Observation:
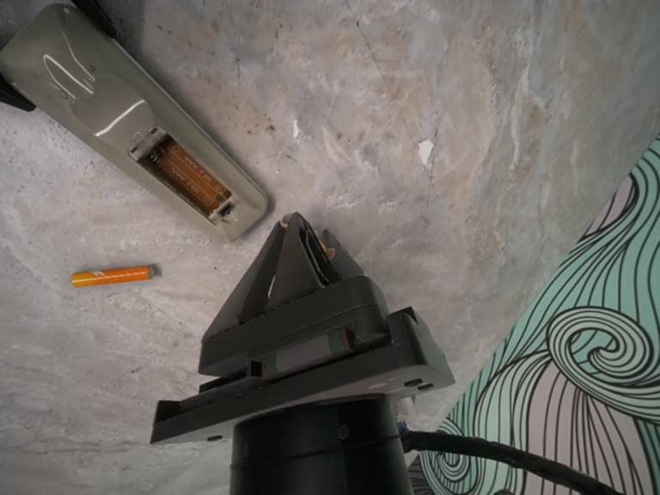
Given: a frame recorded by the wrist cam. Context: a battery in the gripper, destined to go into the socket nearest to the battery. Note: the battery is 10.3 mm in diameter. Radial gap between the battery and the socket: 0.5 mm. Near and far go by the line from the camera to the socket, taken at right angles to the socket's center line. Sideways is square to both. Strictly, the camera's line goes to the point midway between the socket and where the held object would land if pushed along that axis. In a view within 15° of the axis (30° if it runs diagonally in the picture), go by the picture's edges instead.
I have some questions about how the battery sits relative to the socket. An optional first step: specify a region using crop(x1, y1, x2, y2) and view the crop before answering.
crop(270, 210, 370, 310)
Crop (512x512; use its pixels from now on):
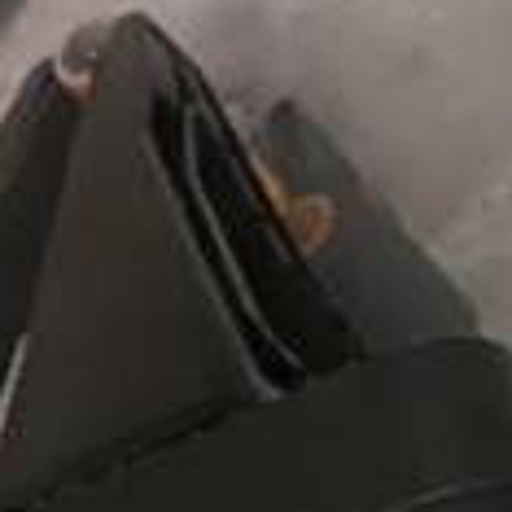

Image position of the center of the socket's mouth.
(295, 230)

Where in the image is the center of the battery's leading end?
(256, 211)

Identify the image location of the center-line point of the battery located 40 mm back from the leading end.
(102, 62)

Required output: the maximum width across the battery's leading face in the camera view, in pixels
72 px

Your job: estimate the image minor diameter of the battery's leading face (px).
54 px

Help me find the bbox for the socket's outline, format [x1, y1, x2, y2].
[265, 199, 327, 261]

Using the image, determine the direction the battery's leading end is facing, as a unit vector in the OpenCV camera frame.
[0.43, 0.46, 0.78]

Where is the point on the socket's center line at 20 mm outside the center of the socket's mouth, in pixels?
(210, 145)

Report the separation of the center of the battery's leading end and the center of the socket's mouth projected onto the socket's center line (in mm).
7 mm

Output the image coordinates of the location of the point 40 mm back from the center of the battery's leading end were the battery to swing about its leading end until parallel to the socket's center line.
(65, 24)

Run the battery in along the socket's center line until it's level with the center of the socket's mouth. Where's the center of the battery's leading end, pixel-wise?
(285, 240)

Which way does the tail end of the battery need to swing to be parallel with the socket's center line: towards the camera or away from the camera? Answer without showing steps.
Away

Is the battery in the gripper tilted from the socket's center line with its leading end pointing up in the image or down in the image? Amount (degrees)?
0°

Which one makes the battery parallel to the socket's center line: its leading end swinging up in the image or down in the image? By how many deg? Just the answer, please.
0°
